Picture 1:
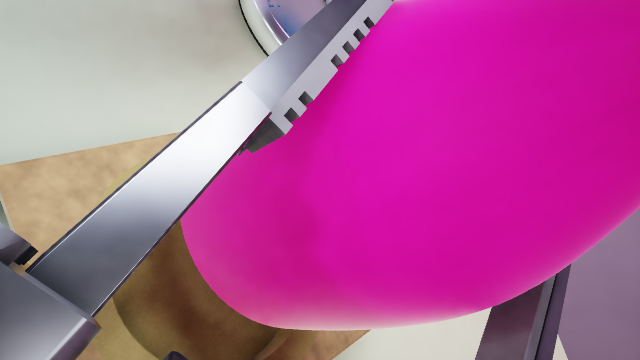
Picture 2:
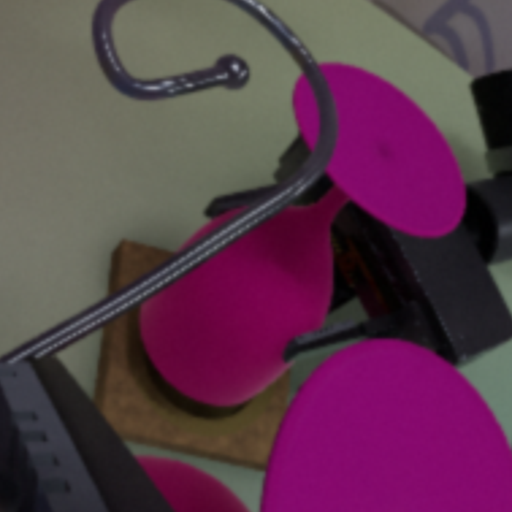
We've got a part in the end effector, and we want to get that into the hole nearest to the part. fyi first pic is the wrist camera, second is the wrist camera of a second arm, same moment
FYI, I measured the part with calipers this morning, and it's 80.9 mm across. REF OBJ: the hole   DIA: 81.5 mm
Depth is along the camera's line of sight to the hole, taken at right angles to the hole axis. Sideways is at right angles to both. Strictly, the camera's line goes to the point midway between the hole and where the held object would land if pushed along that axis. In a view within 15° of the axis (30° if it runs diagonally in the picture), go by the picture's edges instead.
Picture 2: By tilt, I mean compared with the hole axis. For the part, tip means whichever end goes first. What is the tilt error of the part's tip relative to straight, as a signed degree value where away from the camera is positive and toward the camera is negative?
-6°
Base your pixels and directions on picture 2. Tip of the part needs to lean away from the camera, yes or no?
Yes
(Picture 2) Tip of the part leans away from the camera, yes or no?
No
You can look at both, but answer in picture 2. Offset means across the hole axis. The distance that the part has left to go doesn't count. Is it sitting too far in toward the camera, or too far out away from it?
Too far in toward the camera
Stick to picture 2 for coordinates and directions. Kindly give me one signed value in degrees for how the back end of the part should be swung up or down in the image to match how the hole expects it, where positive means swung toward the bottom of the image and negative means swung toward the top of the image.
+7°
